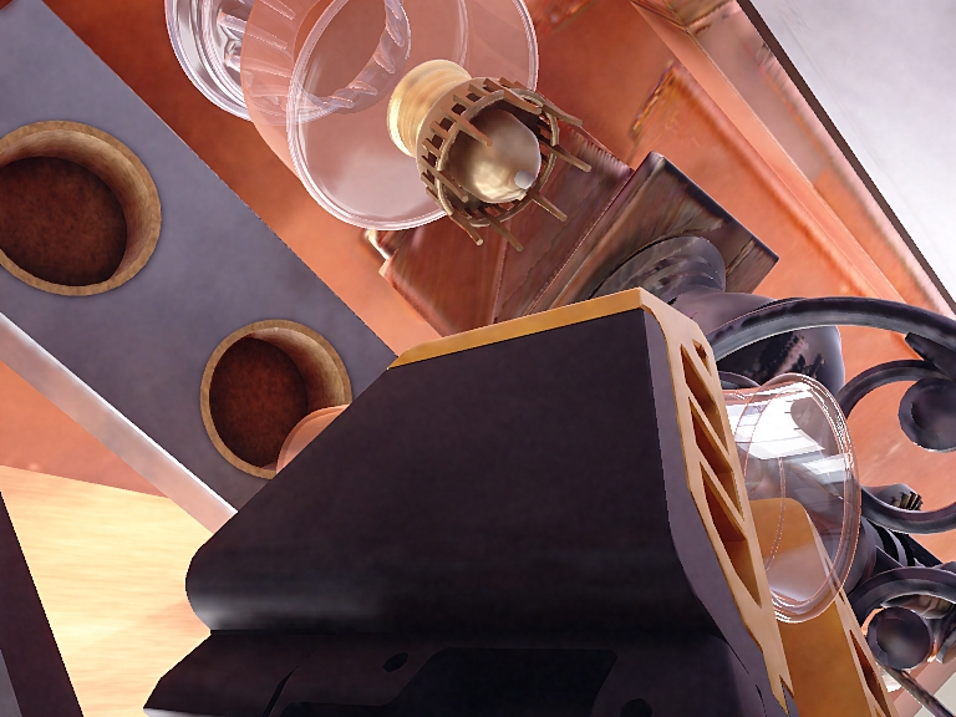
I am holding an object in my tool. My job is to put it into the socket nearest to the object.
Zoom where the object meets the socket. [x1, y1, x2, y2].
[70, 160, 510, 600]
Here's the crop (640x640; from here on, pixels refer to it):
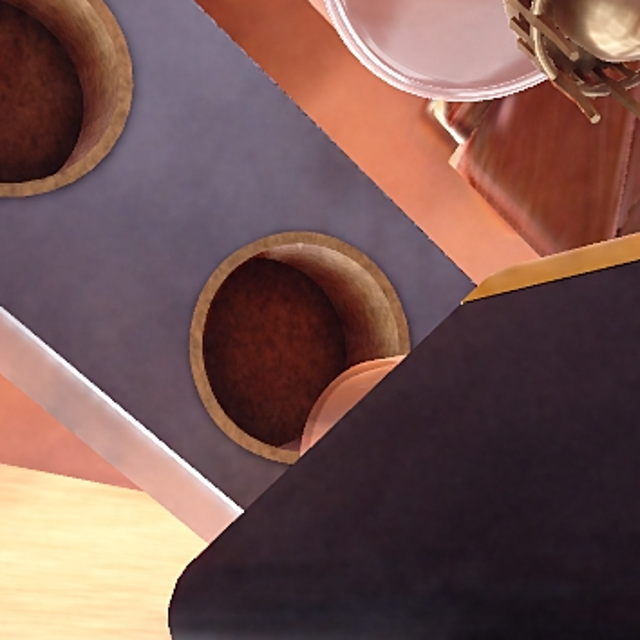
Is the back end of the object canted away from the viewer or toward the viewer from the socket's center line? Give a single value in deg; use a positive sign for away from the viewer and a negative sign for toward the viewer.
9
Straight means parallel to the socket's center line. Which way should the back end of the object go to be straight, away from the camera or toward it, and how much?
Toward the camera, 9 degrees.
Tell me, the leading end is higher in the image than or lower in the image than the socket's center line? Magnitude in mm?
Lower, 17 mm
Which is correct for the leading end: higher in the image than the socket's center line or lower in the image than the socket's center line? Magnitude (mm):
Lower, 17 mm
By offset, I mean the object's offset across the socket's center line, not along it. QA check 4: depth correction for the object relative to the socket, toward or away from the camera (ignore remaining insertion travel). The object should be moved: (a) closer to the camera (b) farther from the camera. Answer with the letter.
a
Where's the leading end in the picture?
[384, 456]
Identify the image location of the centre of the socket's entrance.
[304, 346]
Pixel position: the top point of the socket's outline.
[301, 242]
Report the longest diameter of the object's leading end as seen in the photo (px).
195 px
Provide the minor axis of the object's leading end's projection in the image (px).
161 px
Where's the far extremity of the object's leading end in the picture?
[461, 449]
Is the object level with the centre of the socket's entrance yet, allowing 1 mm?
No
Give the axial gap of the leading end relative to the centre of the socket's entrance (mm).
17 mm
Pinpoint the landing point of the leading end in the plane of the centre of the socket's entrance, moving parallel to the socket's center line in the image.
[335, 454]
